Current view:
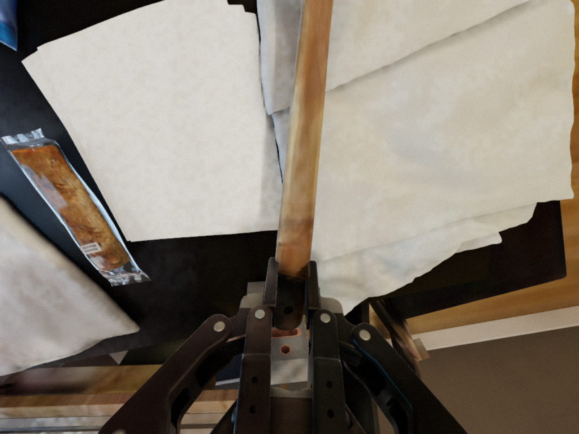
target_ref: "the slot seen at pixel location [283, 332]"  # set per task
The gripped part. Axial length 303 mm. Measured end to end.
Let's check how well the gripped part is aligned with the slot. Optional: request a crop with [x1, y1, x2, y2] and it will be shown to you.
[180, 230, 360, 410]
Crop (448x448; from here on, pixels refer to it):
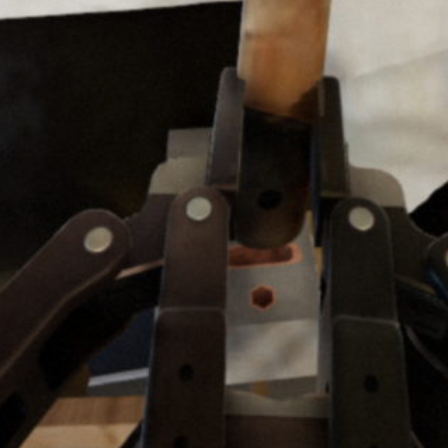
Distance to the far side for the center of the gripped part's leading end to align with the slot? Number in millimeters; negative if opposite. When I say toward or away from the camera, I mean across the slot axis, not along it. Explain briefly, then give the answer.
Leading end at [264, 240], slot at [258, 254]
Gap along the axis ≈ 24.2 mm
Pushed straight in, it lands at [264, 291]
Its miss has a component of 36.8 px to the near side
Scale that way ≈ 2.71 px/mm
Offset = 36.8 / 2.71 = 13.6 mm
Answer: 13.6
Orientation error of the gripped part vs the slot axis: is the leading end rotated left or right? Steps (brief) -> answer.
Leading end at [264, 240]
50 mm back along its center line: [275, 109]
If it were straight, that would be at [265, 113]
The difference has a component of 10.0 px right
At about 3.69 px/mm, that's 10.0 / 3.69 = 2.7 mm
Its rear end leans asin(2.7 / 50) = 3° that way, so its leading end points left
Answer: Left
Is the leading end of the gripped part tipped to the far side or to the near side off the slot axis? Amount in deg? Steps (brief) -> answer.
Leading end at [264, 240]
50 mm back along its center line: [275, 109]
If it were straight, that would be at [265, 113]
The difference has a component of 4.5 px to the far side
At about 2.46 px/mm, that's 4.5 / 2.46 = 1.8 mm
Its rear end leans asin(1.8 / 50) = 2° that way, so its leading end points to the near side
Answer: Near side, 2°
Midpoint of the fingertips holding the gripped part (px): [278, 99]
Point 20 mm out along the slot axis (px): [258, 213]
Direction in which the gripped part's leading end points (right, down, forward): [-0.07, 0.91, 0.41]
